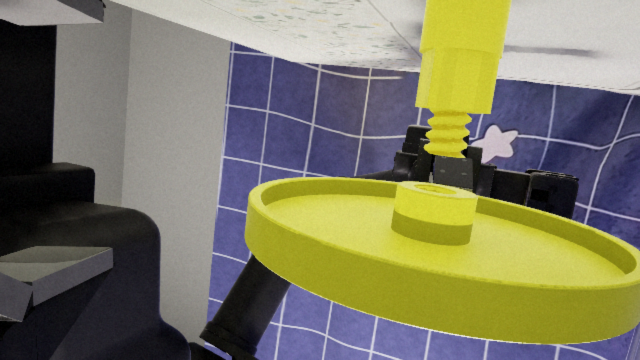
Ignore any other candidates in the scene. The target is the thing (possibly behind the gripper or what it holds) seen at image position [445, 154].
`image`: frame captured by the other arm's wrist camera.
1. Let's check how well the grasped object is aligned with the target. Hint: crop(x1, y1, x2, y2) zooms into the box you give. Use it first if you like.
crop(320, 90, 500, 270)
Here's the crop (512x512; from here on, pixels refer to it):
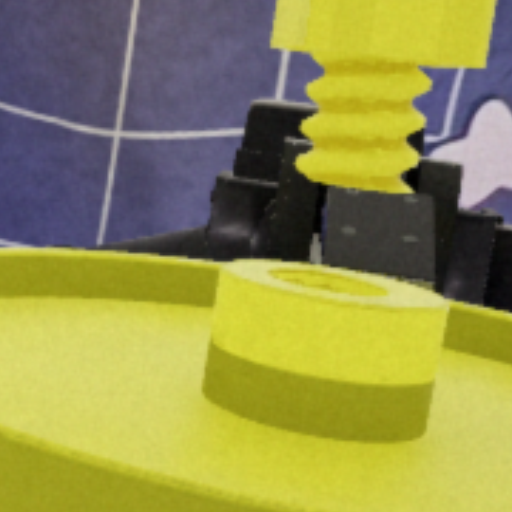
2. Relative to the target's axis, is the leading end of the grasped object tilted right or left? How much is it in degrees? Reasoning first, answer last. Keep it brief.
Leading end at [333, 282]
30 mm back along its center line: [306, 438]
If it were straight, that would be at [308, 438]
The difference has a component of 2.0 px left
At about 5.5 px/mm, that's 2.0 / 5.5 = 0.4 mm
Its tail end leans asin(0.4 / 30) = 1° that way, so its leading end points right
=> Right, 1 degree
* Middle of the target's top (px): [357, 184]
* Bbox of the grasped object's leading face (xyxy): [221, 259, 449, 308]
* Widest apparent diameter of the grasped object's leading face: 231 px
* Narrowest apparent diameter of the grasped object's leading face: 32 px
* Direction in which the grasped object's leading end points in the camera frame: [0.13, -0.98, -0.16]
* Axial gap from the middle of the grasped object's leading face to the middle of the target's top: 17.8 mm
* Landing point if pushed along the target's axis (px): [348, 186]
